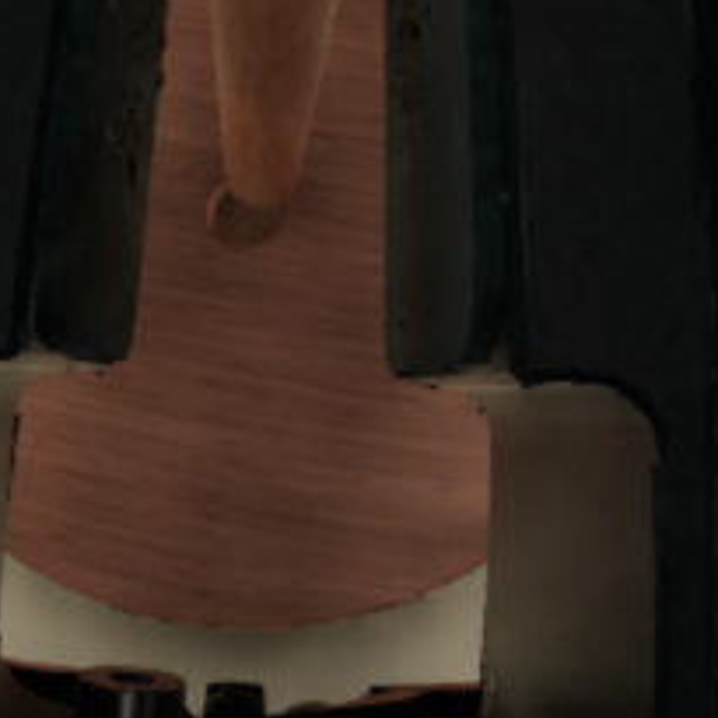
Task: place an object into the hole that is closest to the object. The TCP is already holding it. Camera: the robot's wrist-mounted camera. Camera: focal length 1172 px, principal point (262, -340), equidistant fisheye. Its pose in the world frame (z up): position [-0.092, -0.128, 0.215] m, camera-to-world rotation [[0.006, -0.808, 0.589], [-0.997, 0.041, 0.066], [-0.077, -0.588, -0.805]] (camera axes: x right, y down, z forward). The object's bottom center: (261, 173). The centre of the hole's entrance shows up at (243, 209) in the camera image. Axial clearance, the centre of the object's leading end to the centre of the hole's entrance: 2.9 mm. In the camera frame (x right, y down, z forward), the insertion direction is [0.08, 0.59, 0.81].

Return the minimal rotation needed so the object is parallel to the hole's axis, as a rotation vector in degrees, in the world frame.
[-5, 0, 0]

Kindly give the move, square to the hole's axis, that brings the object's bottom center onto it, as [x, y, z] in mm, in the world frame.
[-5.9, 3.2, 0.0]

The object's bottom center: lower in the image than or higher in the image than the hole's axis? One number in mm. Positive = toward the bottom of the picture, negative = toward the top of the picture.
-6

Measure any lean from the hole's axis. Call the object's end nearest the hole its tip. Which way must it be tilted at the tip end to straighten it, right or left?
right

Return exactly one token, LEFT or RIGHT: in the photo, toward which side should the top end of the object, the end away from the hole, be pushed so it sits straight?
LEFT

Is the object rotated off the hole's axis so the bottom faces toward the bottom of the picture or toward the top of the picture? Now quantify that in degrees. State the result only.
0 degrees
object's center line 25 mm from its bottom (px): (263, 142)
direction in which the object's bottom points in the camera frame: [-0.01, 0.58, 0.81]
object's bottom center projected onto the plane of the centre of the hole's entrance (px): (263, 176)
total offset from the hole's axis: 7 mm
